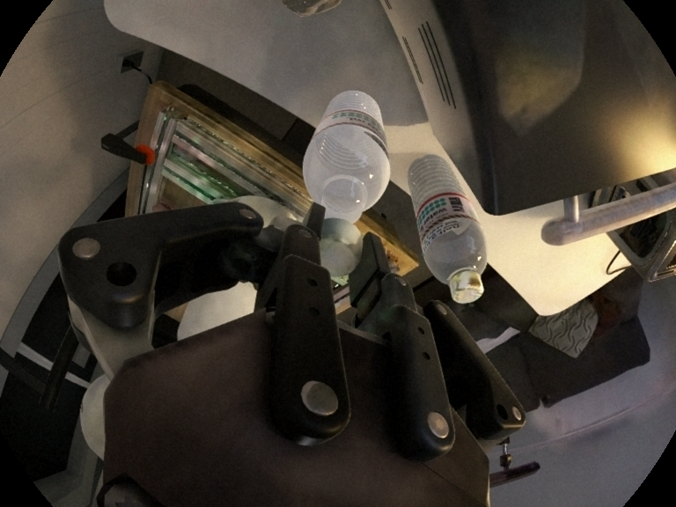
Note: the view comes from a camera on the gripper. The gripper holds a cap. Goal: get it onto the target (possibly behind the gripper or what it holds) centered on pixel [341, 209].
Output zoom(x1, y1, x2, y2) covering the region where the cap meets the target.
zoom(290, 180, 410, 300)
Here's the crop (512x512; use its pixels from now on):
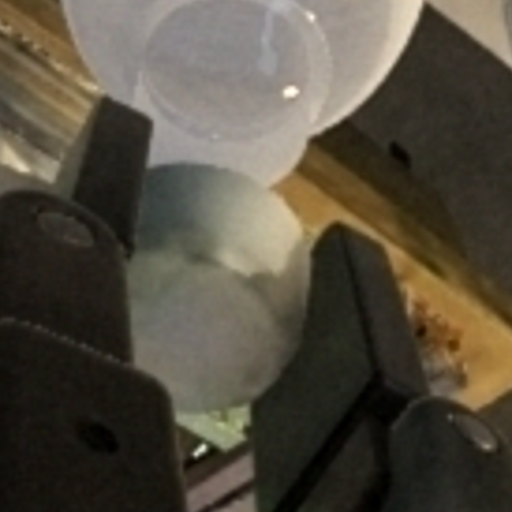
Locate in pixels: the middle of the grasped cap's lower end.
(197, 257)
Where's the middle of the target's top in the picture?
(218, 128)
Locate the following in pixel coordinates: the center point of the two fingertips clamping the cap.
(206, 235)
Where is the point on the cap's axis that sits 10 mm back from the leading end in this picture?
(183, 313)
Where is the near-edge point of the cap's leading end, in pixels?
(210, 164)
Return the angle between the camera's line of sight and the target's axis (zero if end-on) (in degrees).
37°
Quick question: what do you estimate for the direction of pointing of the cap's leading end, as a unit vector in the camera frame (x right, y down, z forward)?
[0.15, -0.66, 0.74]
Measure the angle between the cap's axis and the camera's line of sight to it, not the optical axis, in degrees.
40°
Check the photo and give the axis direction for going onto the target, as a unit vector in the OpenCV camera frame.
[0.09, -0.73, 0.68]
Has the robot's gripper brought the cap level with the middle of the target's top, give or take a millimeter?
no
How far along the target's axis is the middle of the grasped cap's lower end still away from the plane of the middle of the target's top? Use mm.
23 mm
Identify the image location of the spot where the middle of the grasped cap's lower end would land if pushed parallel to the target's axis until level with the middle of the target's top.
(213, 137)
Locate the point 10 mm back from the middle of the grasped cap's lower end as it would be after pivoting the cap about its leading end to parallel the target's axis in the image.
(189, 319)
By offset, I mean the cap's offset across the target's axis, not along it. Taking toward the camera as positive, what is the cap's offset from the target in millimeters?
-2 mm
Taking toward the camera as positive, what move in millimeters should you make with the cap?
2 mm
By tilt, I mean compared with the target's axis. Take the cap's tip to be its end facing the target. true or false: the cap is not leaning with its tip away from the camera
false
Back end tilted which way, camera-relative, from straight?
Toward the camera.
